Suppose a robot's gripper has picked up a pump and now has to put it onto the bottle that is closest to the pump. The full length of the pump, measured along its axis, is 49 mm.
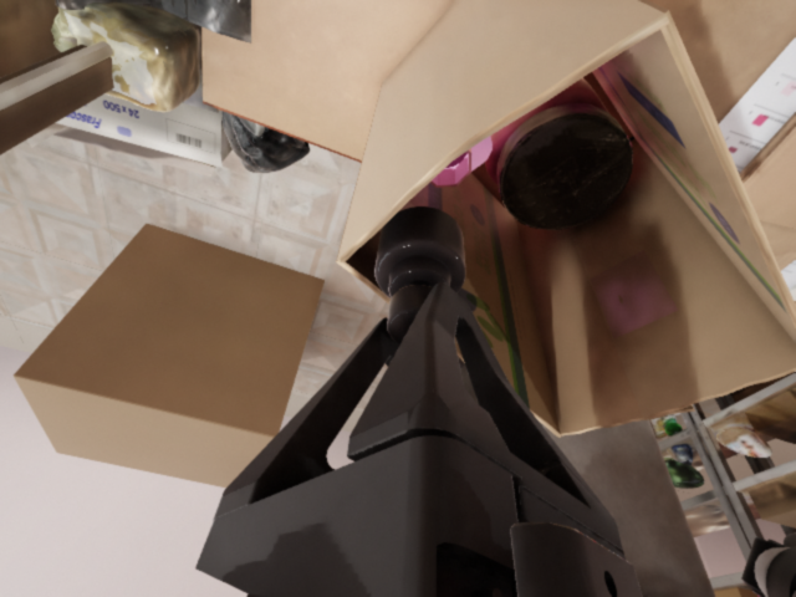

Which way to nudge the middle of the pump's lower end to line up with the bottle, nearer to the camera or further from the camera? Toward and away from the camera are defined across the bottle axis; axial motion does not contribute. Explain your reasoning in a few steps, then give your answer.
Leading end at (421, 242), bottle at (445, 164)
Gap along the axis ≈ 72.6 mm
Pushed straight on, it lands at (426, 160)
Its miss has a component of 3.6 px nearer to the camera
Scale that way ≈ 1.72 px/mm
Offset = 3.6 / 1.72 = 2.1 mm
Answer: further

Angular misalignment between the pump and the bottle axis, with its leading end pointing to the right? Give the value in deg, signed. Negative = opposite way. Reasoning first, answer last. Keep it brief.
Leading end at (421, 242)
30 mm back along its center line: (419, 291)
If it were straight, that would be at (417, 291)
The difference has a component of 1.3 px to the right
At about 2.69 px/mm, that's 1.3 / 2.69 = 0.5 mm
Its tail end leans asin(0.5 / 30) = 1° that way, so its leading end points to the left
Answer: -1

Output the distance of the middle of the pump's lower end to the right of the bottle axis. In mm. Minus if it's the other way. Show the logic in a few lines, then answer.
Leading end at (421, 242), bottle at (445, 164)
Gap along the axis ≈ 72.6 mm
Pushed straight on, it lands at (426, 160)
Its miss has a component of 19.0 px to the left
Scale that way ≈ 1.84 px/mm
Offset = 19.0 / 1.84 = 10.3 mm
Answer: -10.3
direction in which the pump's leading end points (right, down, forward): [0.06, -0.71, 0.70]
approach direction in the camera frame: [0.08, -0.71, 0.70]
